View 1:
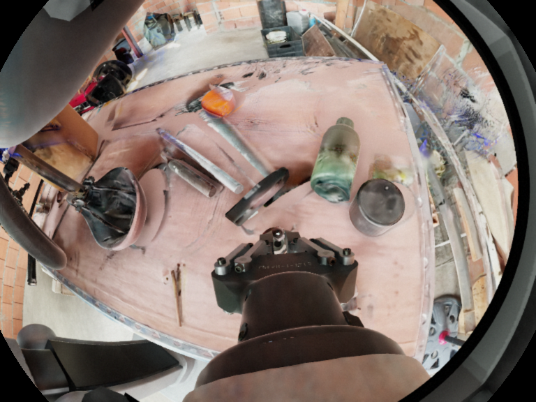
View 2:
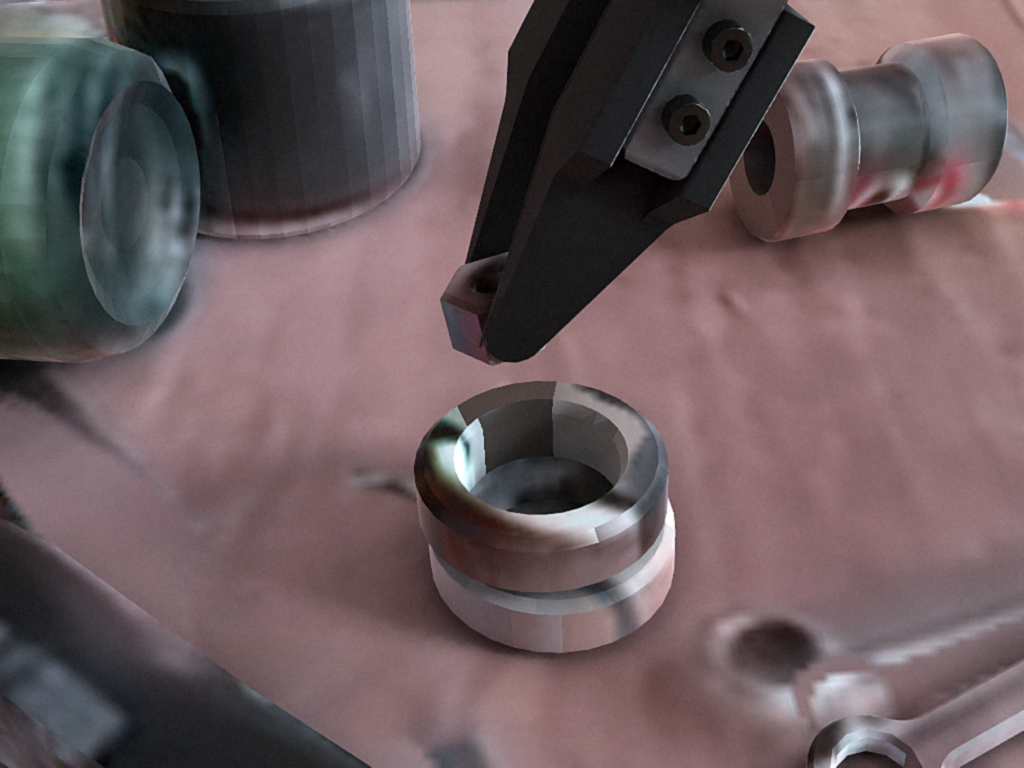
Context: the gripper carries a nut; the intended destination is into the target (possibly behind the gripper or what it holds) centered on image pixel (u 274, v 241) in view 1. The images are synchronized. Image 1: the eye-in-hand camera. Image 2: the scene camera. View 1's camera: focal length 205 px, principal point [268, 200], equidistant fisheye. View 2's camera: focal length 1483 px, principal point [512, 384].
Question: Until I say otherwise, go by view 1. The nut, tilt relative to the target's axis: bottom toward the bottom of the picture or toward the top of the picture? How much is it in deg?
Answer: 8° down

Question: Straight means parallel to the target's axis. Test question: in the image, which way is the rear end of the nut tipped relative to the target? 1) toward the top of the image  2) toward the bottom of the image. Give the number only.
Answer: 1

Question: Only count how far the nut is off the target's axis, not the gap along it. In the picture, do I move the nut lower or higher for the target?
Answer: Move it lower in the picture.

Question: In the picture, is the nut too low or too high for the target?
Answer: It's too high in the picture.

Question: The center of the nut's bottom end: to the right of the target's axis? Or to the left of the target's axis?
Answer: Right

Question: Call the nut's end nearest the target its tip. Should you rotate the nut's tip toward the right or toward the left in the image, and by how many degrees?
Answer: Toward the right, 6°

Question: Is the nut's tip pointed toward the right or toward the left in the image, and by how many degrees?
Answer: Toward the left, 6°

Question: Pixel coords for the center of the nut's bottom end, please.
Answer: [278, 235]

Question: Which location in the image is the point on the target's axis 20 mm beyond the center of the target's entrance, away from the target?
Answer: [272, 237]

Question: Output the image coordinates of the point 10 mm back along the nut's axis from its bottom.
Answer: [278, 232]

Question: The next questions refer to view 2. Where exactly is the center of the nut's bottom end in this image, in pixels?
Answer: [507, 337]

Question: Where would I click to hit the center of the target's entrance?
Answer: [540, 454]

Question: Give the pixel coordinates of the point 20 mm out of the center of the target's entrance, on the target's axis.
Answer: [536, 347]

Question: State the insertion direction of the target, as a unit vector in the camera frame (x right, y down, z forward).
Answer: [0.04, 0.78, 0.63]

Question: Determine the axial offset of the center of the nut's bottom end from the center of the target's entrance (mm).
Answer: 17.8

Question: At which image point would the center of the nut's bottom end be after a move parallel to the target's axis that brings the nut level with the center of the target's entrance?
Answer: [512, 431]

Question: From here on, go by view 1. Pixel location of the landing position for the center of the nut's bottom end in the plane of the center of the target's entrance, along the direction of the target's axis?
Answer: [279, 238]

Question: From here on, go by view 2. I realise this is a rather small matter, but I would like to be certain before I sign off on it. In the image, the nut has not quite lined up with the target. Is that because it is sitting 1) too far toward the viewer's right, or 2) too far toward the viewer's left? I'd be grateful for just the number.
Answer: 2

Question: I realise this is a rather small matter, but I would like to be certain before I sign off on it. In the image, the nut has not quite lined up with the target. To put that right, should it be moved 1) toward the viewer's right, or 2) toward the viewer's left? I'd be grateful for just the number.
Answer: 1
